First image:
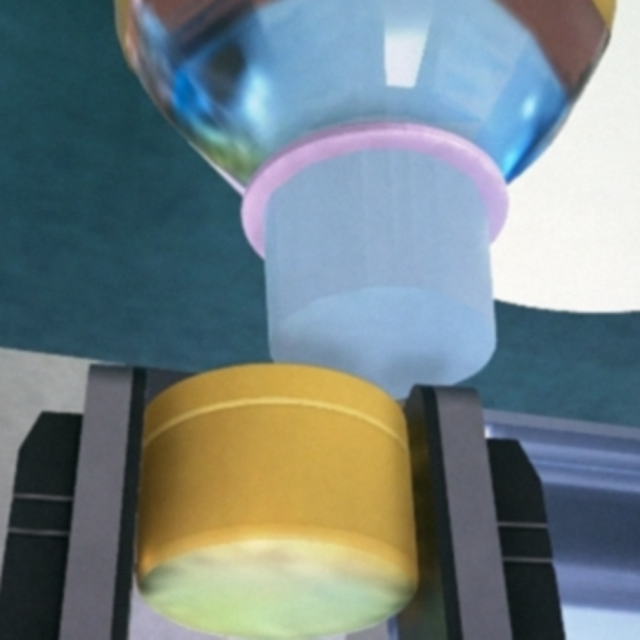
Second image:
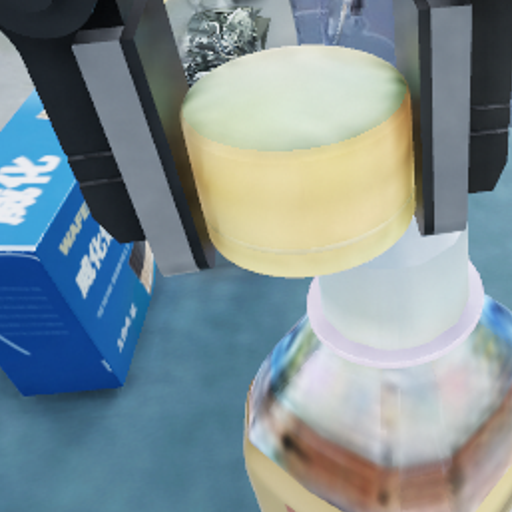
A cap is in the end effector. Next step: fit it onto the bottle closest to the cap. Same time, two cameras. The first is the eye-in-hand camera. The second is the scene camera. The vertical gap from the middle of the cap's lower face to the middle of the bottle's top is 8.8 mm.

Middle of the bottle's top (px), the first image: (381, 348)
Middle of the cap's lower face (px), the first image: (272, 430)
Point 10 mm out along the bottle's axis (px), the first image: (384, 422)
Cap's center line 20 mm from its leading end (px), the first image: (274, 588)
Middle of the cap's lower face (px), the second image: (313, 209)
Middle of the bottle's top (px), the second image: (389, 215)
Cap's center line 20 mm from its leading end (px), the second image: (295, 95)
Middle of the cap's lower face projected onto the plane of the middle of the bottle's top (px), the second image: (320, 250)
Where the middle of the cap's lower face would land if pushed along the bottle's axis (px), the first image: (272, 367)

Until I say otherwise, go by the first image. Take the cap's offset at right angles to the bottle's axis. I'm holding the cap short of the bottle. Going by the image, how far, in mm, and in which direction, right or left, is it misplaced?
13.3 mm, left

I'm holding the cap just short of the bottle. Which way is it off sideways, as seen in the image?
Left.

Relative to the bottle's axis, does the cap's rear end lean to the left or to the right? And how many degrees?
Right, 1°

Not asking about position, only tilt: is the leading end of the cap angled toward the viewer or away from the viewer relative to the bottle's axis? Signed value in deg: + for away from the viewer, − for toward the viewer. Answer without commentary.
+1

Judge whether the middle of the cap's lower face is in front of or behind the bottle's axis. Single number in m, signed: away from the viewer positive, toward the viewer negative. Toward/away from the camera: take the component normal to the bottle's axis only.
+0.0042

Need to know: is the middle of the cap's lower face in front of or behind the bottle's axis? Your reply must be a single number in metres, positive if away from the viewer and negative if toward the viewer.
+0.0042

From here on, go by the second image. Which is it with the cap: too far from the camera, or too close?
Too close to the camera, 6.6 mm.

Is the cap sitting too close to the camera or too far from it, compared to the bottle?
Too close
